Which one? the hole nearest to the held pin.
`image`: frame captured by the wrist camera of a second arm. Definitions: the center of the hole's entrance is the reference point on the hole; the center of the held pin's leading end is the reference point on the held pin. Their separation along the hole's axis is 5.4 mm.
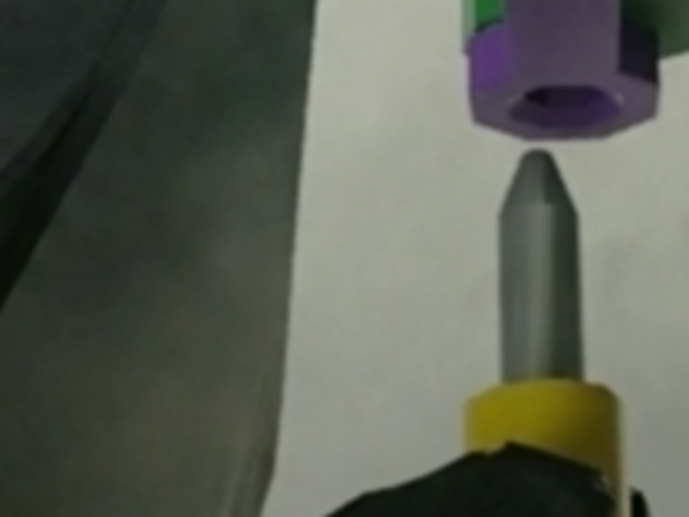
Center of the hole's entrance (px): [564, 106]
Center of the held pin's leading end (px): [536, 151]
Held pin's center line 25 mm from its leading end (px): [544, 435]
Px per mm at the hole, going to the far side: 4.1
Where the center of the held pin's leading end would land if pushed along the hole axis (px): [535, 96]
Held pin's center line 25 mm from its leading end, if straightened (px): [544, 434]
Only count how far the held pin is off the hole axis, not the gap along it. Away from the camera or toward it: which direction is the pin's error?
Toward the camera.
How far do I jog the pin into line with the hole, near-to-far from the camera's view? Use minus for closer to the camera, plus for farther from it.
+3 mm
